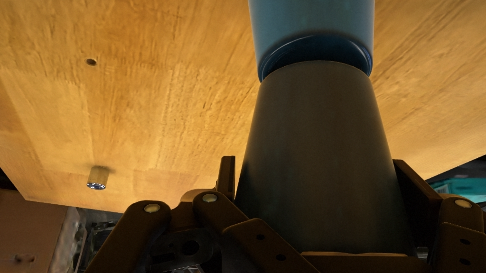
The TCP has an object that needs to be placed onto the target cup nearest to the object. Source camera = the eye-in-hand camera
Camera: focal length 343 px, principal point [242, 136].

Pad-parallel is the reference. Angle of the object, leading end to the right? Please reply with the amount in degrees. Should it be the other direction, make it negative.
2
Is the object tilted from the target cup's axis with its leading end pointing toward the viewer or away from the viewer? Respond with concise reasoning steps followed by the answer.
If it were straight, the object would be seen about 54° from end-on
It's seen about 60° from end-on
Its back end leans 60 - 54 = 6° away from the viewer, so its leading end points toward the viewer
So: Toward
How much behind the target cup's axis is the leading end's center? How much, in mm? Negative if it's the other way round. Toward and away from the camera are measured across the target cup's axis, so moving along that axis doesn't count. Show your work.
Leading end at [313, 90], target cup at [313, 76]
Gap along the axis ≈ 3.9 mm
Pushed straight on, it lands at [313, 83]
Its miss has a component of 7.5 px away from the viewer
Scale that way ≈ 1.23 px/mm
Offset = 7.5 / 1.23 = 6.1 mm
So: 6.1
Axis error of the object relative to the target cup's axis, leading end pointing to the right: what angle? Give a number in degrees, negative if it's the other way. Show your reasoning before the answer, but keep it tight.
Leading end at [313, 90]
50 mm back along its center line: [314, 188]
If it were straight, that would be at [318, 184]
The difference has a component of 4.0 px to the left
At about 2.33 px/mm, that's 4.0 / 2.33 = 1.7 mm
Its back end leans asin(1.7 / 50) = 2° that way, so its leading end points to the right
So: 2
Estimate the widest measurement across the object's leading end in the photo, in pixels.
113
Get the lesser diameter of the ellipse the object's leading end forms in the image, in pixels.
55
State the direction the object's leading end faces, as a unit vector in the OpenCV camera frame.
[0.06, -0.93, 0.37]
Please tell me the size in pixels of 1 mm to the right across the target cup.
2.1
